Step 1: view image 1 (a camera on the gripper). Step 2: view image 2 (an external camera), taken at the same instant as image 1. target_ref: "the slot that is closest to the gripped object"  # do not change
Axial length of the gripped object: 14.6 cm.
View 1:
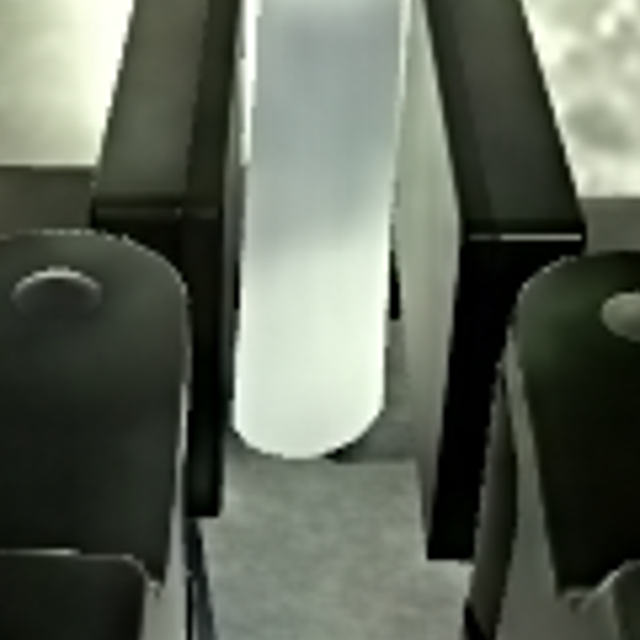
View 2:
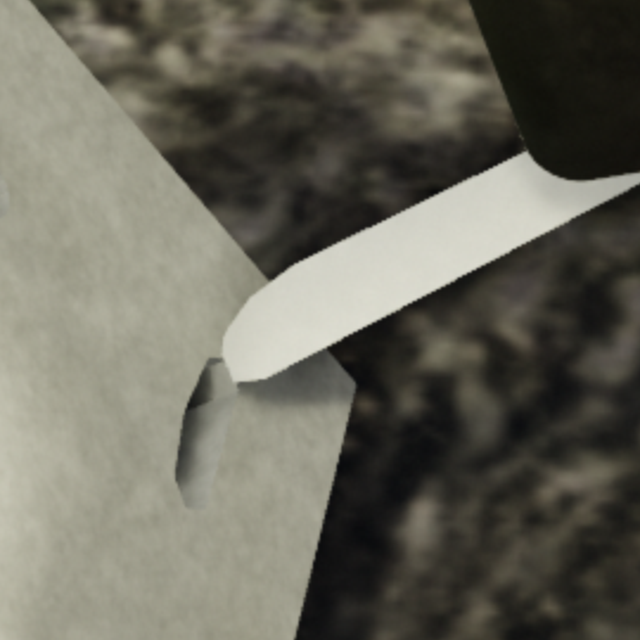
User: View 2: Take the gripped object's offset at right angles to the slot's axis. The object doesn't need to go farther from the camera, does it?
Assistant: No, it doesn't.
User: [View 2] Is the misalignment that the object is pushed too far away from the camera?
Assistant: Yes
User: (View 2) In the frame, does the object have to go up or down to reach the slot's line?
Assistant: It has to go down in the frame.
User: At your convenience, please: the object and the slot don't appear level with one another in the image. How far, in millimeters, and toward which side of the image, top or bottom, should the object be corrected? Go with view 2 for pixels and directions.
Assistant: Toward the bottom, 5.2 mm
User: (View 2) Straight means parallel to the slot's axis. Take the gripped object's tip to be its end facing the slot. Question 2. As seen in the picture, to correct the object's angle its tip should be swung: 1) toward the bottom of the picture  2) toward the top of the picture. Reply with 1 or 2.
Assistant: 2
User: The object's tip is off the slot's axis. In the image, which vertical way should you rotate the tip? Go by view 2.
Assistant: Up
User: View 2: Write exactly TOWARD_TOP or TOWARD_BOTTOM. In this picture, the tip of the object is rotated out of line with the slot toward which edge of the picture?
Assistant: TOWARD_BOTTOM
